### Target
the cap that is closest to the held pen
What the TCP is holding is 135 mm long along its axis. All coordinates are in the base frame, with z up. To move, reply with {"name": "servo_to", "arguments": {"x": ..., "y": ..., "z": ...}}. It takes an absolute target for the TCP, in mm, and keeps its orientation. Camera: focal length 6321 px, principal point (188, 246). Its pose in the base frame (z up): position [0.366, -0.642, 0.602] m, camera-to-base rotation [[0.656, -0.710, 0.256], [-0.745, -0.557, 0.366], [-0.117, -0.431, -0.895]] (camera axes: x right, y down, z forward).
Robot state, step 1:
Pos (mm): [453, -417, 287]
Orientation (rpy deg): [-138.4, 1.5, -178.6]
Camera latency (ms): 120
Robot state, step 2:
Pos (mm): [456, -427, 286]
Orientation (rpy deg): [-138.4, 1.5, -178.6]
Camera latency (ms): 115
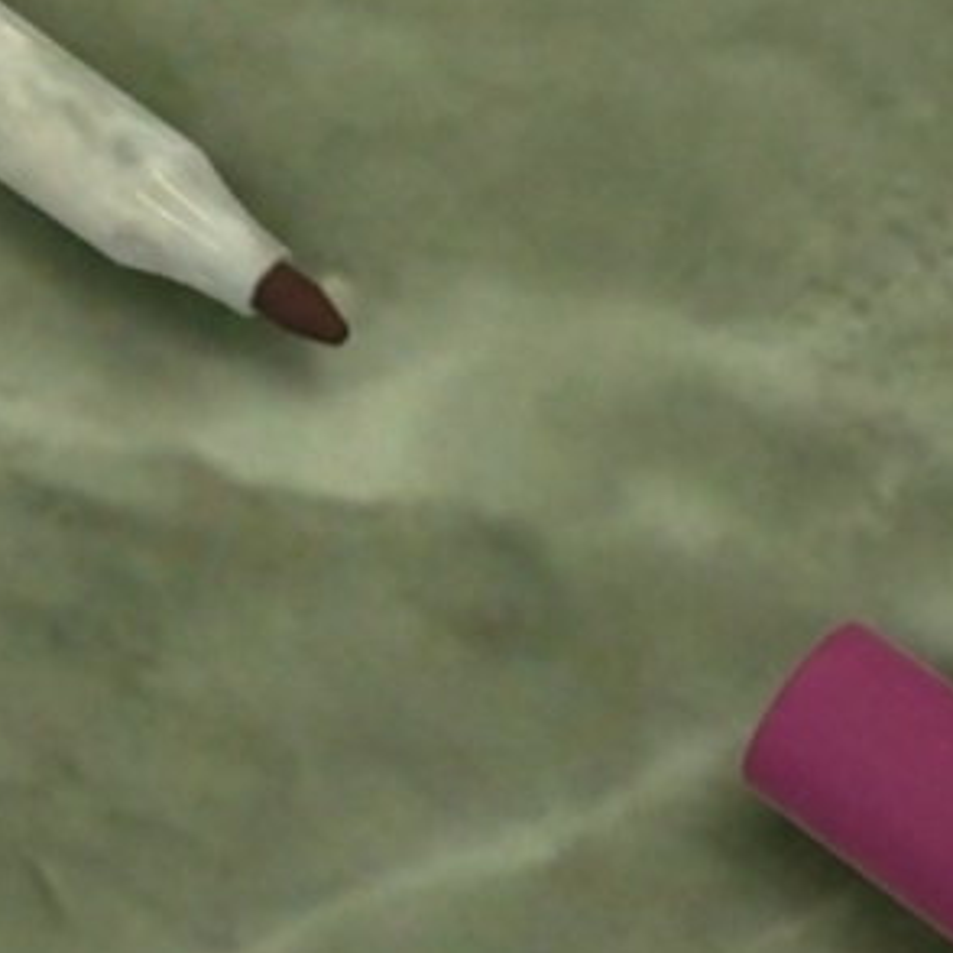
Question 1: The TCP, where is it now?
[456, -427, 286]

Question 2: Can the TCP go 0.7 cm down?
{"name": "servo_to", "arguments": {"x": 456, "y": -427, "z": 279}}
